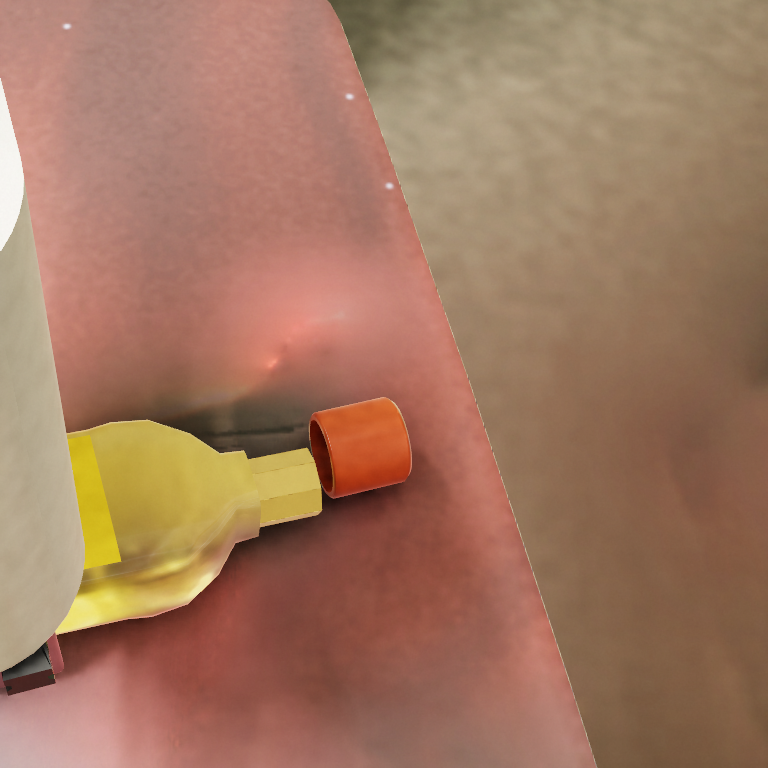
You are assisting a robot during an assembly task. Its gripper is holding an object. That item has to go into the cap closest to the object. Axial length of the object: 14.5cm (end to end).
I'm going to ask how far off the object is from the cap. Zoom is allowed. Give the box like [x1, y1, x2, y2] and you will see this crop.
[100, 290, 400, 590]
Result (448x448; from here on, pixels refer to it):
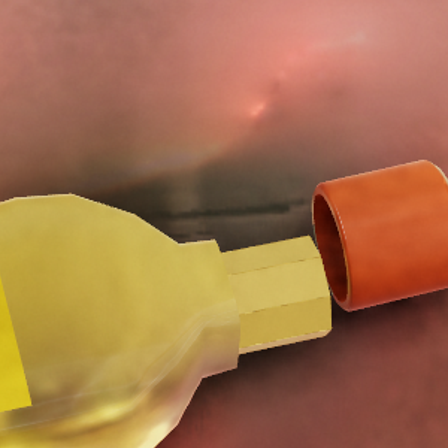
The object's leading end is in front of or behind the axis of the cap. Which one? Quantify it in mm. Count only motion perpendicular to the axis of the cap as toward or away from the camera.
In front, 3.4 mm
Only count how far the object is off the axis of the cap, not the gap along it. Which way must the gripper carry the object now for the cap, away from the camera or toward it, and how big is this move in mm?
Away from the camera, 3.4 mm.
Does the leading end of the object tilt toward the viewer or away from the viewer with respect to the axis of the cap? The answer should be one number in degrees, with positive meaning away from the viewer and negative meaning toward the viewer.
1
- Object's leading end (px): [317, 285]
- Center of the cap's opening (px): [330, 248]
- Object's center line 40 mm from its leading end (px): [58, 338]
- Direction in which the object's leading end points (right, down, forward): [0.95, -0.18, 0.27]
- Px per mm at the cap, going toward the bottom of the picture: 6.5
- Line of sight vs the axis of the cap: 78 degrees
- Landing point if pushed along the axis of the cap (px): [342, 279]
